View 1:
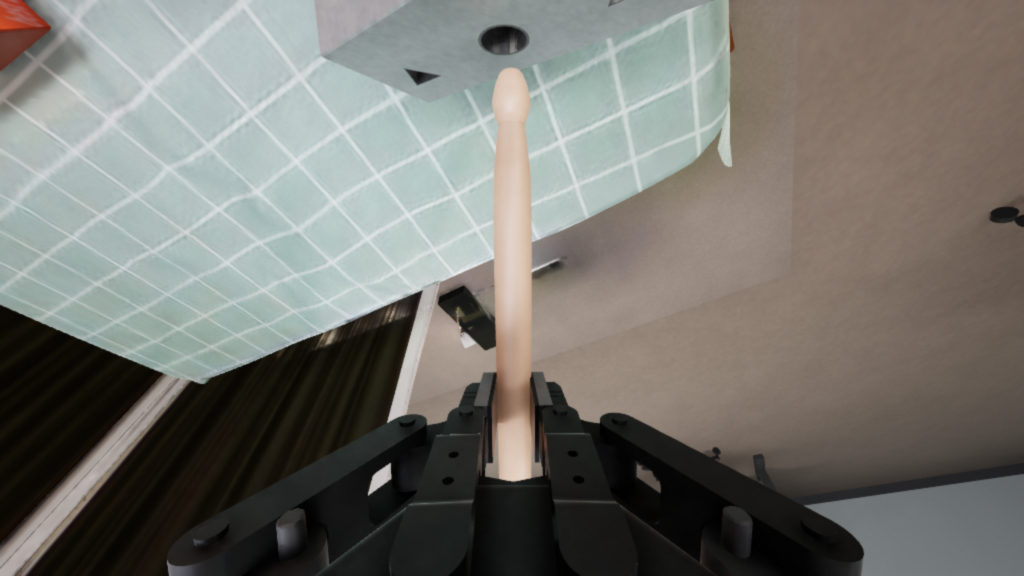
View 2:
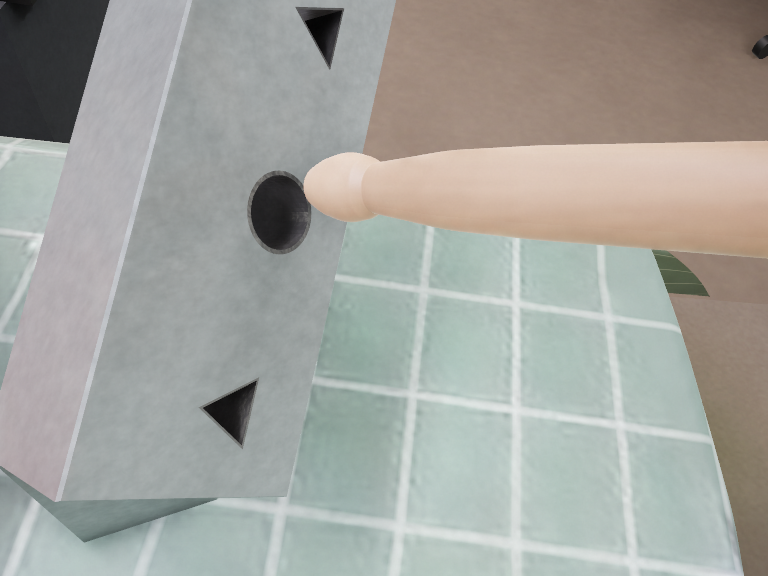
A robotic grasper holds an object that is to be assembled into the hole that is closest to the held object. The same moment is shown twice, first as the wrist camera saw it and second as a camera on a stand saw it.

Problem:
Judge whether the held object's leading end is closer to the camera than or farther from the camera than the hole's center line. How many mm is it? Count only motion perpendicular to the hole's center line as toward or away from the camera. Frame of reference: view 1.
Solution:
Closer, 5.4 mm

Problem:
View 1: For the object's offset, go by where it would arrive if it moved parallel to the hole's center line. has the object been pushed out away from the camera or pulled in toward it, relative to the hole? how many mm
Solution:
pulled in toward the camera, 5.4 mm

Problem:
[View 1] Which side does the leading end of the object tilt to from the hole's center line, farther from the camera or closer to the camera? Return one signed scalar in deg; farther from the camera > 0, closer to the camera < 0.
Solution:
-3

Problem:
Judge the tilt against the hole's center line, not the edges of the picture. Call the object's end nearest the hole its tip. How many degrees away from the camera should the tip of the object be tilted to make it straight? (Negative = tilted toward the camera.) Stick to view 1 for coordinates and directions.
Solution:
3°

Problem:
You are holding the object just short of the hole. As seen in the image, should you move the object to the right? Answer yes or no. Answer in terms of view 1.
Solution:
No
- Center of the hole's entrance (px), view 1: (503, 41)
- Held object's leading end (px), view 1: (510, 70)
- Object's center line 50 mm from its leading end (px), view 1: (512, 208)
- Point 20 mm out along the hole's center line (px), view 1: (505, 97)
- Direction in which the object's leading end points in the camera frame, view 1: [-0.01, -0.98, -0.21]
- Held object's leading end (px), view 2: (313, 186)
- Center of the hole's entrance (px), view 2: (280, 212)
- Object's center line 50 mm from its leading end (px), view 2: (518, 192)
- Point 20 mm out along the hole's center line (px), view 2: (341, 212)
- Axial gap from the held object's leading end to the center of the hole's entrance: 12.9 mm
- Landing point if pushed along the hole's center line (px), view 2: (275, 187)
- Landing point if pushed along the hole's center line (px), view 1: (510, 32)

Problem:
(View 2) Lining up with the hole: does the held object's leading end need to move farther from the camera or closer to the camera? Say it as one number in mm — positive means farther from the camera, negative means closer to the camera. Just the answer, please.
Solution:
1.3

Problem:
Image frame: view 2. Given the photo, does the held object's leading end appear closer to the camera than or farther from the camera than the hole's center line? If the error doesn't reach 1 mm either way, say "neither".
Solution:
Closer
